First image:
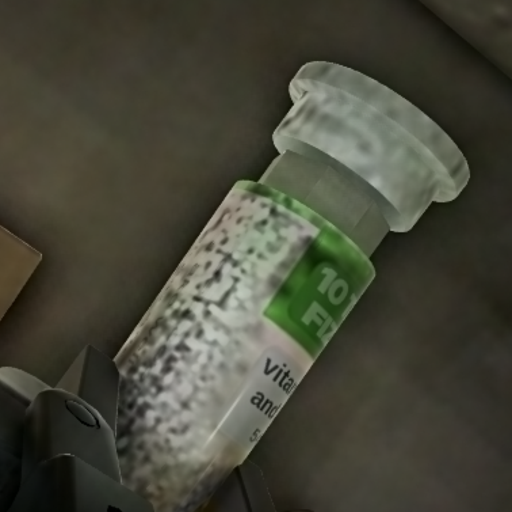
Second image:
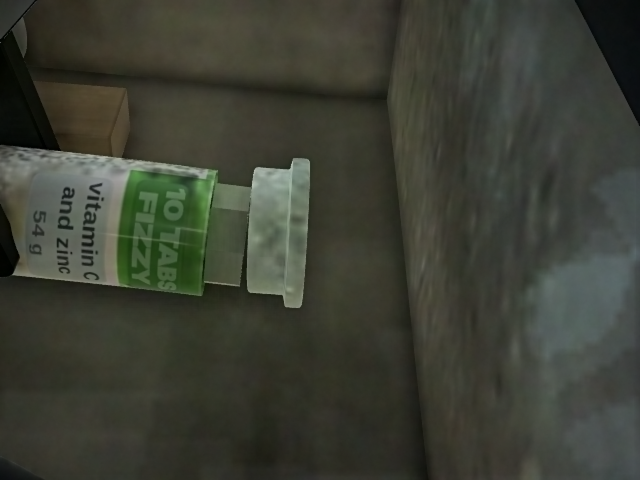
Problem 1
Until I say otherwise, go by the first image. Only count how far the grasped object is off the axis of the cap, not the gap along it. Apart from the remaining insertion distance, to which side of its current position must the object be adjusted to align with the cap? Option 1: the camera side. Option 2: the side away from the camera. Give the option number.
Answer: 1

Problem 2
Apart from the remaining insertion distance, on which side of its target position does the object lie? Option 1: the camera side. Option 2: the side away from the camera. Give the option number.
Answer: 2

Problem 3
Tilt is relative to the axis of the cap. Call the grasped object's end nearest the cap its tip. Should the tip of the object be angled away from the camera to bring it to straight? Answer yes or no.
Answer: no
